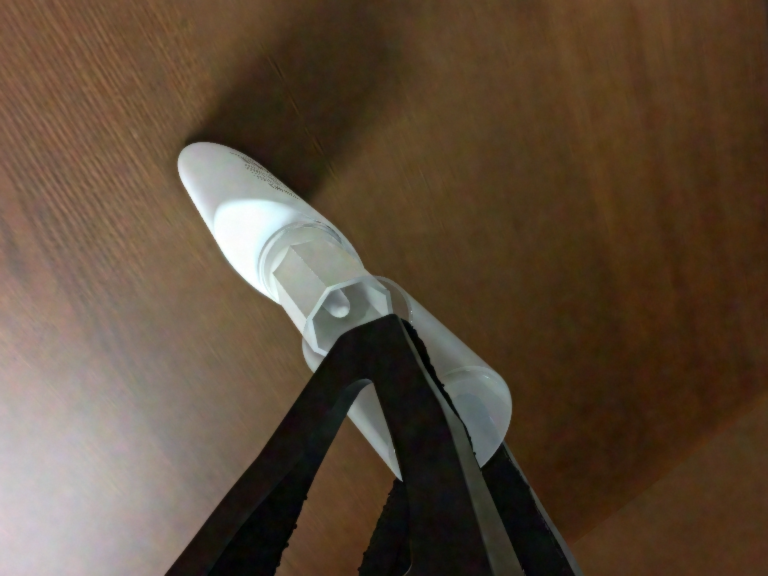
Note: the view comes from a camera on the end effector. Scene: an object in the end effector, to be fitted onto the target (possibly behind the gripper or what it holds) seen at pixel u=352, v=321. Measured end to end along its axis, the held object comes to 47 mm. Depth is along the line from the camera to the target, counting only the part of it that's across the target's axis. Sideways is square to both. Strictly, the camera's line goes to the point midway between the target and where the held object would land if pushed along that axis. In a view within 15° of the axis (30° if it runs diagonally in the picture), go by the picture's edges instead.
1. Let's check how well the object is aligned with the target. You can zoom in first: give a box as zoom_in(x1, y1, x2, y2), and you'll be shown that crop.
zoom_in(230, 210, 460, 440)
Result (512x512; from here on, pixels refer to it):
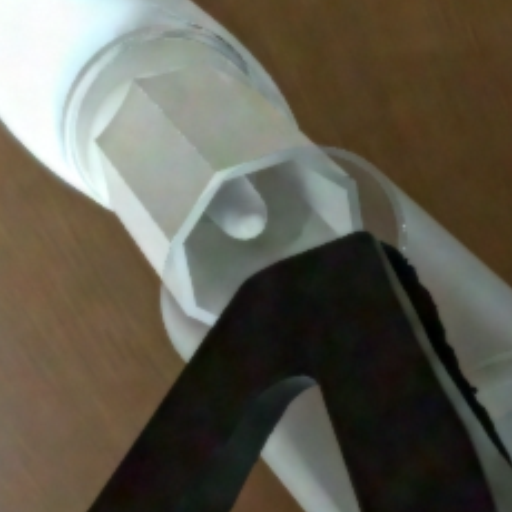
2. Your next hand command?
Tilt the object's rear end 4.3 degrees nearer to the camera, pivoting on its leading end. Then push it straight on.
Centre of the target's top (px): (271,247)
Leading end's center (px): (287,269)
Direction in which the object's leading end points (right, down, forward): [-0.46, -0.40, 0.80]
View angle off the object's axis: 38.3 degrees
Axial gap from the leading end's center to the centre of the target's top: 8.0 mm
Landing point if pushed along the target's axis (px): (262,241)
